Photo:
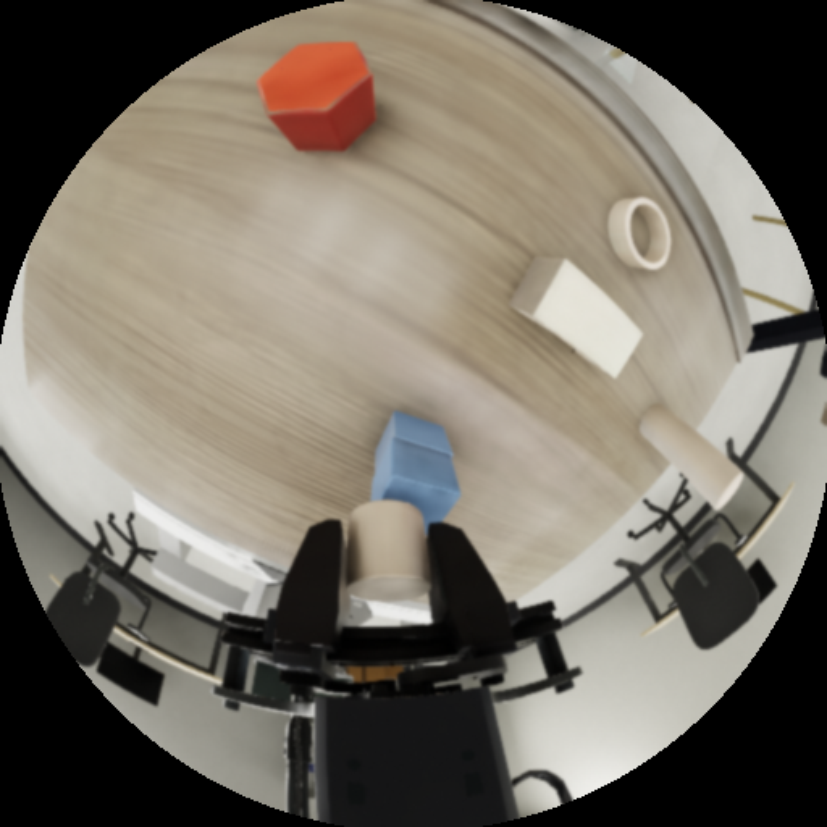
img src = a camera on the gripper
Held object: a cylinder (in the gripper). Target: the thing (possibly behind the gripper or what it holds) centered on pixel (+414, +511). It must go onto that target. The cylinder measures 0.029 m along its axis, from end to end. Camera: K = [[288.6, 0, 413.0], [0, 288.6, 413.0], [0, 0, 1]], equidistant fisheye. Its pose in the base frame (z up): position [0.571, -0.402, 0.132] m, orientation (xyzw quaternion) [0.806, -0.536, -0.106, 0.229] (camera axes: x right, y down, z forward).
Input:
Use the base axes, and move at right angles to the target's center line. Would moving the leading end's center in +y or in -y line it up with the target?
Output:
-y

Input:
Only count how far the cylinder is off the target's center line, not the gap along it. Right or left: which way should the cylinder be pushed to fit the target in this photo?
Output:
It should be pushed to the right.

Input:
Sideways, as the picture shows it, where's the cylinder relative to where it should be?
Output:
Too far left

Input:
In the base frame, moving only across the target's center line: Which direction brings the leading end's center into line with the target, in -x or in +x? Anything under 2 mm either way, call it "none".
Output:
+x

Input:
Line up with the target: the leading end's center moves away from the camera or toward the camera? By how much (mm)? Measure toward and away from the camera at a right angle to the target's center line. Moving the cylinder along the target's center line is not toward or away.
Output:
1 mm away

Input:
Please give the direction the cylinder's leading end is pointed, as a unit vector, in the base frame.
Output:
[0.12, 0.07, -0.99]

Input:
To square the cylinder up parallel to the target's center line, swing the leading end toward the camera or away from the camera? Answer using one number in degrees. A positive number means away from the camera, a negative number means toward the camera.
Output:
+8

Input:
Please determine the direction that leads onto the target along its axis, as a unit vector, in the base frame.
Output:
[0.00, 0.00, -1.00]

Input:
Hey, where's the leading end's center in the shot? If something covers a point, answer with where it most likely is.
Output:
(385, 520)

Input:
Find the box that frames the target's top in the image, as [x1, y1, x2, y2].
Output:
[367, 476, 463, 537]

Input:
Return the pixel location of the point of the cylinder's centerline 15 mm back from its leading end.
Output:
(387, 554)

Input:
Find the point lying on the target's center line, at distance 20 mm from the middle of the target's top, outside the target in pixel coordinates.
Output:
(418, 551)

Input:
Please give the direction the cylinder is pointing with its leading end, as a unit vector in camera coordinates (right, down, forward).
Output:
[-0.09, -0.60, 0.79]

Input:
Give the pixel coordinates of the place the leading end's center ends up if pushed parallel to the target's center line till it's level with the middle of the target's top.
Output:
(385, 511)
